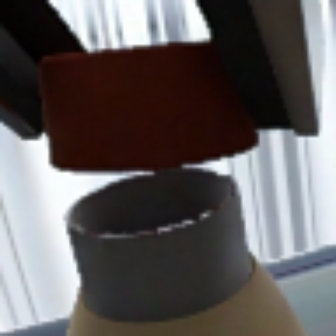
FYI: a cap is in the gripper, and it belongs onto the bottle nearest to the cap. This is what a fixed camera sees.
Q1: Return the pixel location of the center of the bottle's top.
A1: (150, 198)

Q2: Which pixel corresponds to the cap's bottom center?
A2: (154, 150)

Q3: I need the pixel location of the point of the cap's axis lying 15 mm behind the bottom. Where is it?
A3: (146, 72)

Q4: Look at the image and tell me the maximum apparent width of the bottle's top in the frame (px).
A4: 179

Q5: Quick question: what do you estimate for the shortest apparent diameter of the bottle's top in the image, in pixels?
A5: 63

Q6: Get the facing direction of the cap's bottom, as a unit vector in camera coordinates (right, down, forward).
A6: [0.07, 0.97, 0.24]

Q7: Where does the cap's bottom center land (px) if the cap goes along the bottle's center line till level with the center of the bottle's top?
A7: (163, 201)

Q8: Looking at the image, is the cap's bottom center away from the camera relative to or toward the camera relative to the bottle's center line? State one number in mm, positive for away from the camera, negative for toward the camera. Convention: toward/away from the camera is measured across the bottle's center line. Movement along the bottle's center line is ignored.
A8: -2.9

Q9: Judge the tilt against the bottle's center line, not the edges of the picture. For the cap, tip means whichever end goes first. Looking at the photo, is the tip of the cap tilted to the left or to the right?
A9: To the left.

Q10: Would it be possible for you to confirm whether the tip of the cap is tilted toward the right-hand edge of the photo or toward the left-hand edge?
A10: It is tilted toward the left-hand edge.

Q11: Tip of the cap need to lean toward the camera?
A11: No

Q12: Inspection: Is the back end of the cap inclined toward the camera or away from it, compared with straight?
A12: The back end is inclined 7° away from the camera.
